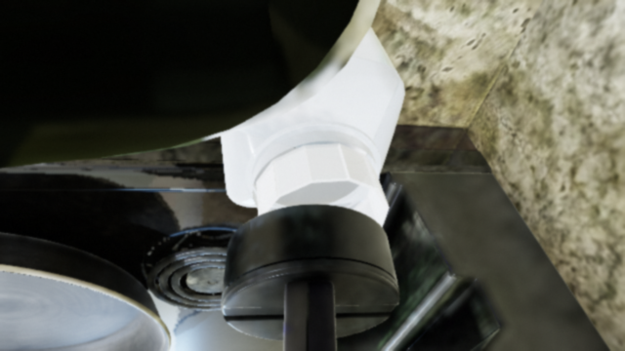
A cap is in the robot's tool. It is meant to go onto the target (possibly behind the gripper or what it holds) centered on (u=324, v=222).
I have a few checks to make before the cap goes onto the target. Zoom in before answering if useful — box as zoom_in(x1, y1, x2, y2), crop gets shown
zoom_in(170, 61, 460, 351)
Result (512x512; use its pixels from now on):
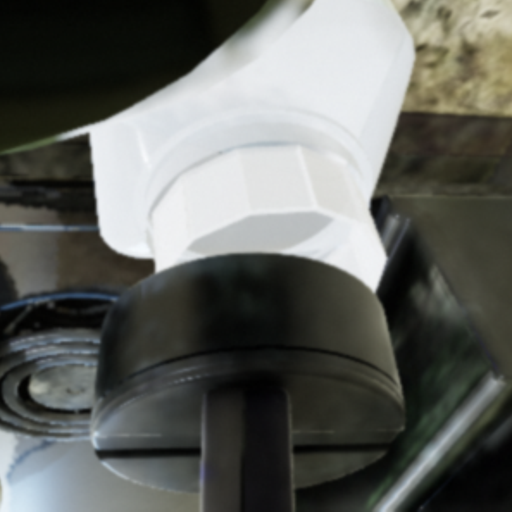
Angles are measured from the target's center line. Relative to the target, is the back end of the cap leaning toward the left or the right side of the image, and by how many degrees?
Toward the left side, 5 degrees
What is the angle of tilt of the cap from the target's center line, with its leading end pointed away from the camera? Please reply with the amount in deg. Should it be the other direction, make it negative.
-1
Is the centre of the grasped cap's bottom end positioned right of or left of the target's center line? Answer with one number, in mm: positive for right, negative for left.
-7.5
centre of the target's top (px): (272, 285)
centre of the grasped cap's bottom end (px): (244, 335)
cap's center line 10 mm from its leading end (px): (246, 382)
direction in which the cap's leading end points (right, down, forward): [-0.06, -0.75, 0.66]
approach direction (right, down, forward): [-0.15, -0.72, 0.68]
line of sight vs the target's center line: 55°
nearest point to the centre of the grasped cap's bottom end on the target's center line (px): (281, 330)
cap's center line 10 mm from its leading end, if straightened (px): (251, 381)
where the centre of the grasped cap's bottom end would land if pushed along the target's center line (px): (236, 289)
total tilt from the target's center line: 5°
